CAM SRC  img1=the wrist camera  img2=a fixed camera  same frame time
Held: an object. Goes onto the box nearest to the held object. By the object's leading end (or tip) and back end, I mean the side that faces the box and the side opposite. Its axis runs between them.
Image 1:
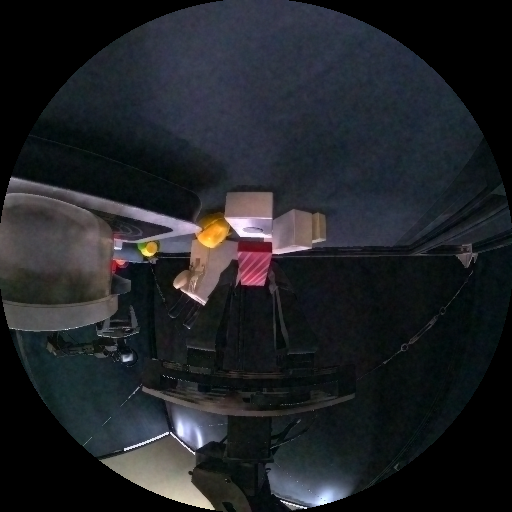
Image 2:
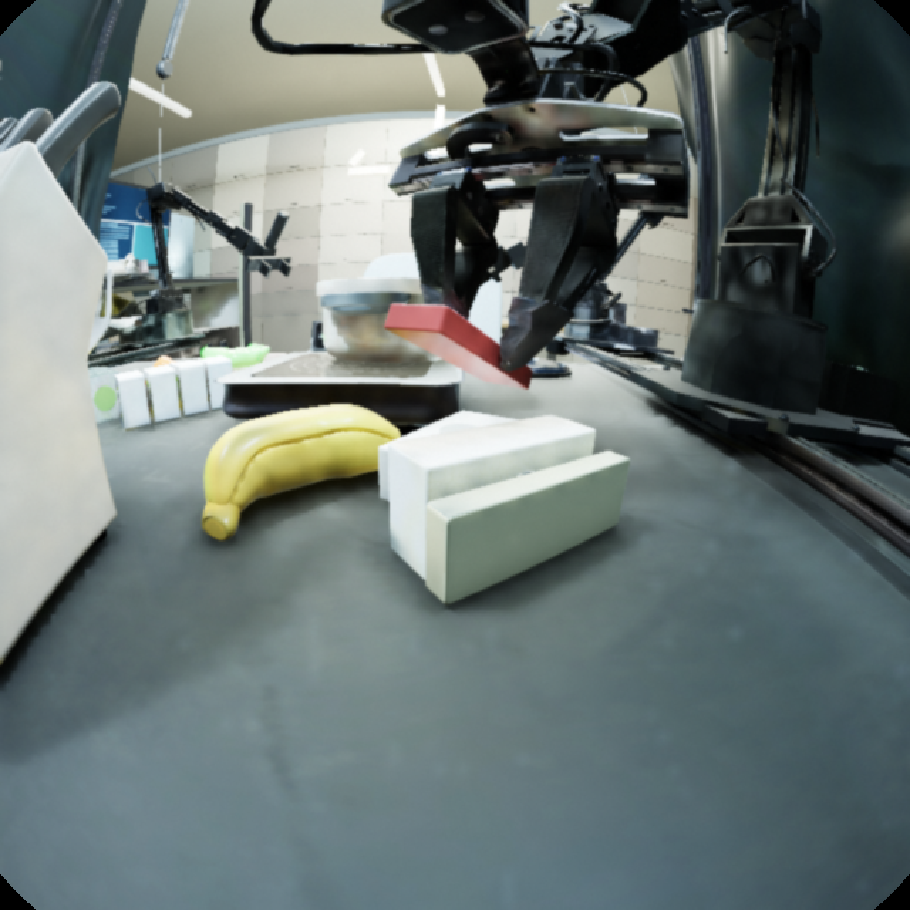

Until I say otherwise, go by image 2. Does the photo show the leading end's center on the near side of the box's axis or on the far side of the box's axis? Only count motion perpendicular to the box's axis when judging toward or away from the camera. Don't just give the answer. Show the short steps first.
Image 2: leading end at (466, 362), box at (462, 429)
Image 1: leading end at (253, 263), box at (252, 231)
Let g be the gap along the axis, d the offset away from image 2's camera, and s the offset to the right in image 2
s ≈ 0.5 mm
In image 2 it looks 26.7 mm out along the axis: 0.96 g + 0.29 d = 26.7
In image 1 it looks 2.3 mm across the axis (right is positive): -0.55 d + 0.84 s = 2.3
Solving: g = 28.8 mm, d = -3.4 mm
Answer: near side
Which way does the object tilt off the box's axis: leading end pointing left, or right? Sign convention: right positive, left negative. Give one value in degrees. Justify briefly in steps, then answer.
Leading end at (466, 362)
10 mm back along its center line: (472, 338)
If it were straight, that would be at (467, 337)
The difference has a component of 5.5 px right
At about 2.54 px/mm, that's 5.5 / 2.54 = 2.2 mm
Its back end leans asin(2.2 / 10) = 13° that way, so its leading end points left
Answer: -13
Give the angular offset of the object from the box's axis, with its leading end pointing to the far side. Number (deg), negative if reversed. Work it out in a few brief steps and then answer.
If it were straight, the object would be seen about 82° from end-on
It's seen about 100° from end-on
Its back end leans 100 - 82 = 18° to the far side, so its leading end points to the near side
Answer: -18
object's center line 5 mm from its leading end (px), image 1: (253, 268)
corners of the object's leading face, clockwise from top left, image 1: (237, 240), (272, 241), (264, 277), (241, 277)
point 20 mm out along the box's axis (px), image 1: (251, 252)
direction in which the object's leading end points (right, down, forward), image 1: [0.02, -0.89, 0.46]
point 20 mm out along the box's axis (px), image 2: (464, 382)
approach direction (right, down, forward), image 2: [-0.04, 0.94, 0.34]
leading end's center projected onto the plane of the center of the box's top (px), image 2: (463, 432)
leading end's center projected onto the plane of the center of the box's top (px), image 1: (255, 231)
